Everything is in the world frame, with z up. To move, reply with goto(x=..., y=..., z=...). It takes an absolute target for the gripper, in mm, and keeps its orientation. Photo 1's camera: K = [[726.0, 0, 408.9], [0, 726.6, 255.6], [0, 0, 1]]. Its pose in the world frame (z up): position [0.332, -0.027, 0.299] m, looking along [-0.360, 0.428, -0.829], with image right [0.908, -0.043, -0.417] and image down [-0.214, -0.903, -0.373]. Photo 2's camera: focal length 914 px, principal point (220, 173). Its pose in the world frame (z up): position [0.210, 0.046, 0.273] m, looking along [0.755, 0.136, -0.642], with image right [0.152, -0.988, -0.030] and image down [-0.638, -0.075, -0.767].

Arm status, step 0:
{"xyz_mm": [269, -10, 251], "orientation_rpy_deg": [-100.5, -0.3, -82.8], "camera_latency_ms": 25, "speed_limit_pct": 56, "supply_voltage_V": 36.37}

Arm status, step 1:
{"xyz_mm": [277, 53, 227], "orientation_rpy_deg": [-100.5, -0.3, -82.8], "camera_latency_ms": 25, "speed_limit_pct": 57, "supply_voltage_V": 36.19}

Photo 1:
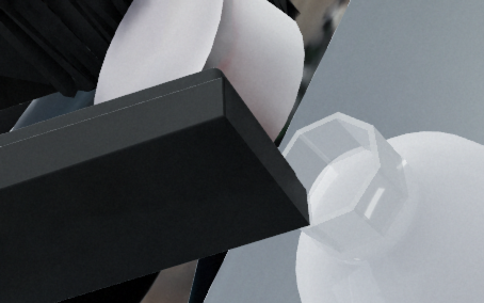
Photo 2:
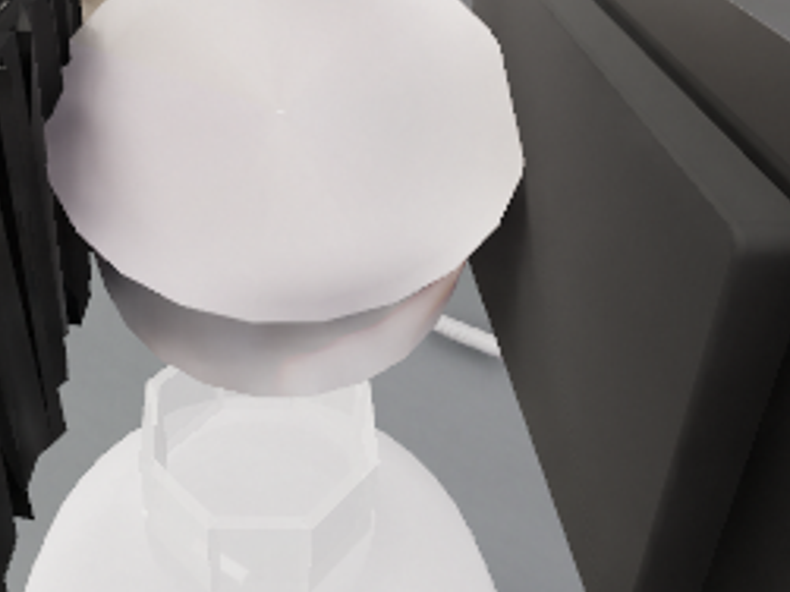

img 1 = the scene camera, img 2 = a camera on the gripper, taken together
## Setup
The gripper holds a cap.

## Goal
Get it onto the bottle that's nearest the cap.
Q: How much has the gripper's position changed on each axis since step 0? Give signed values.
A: [8, 63, -24]
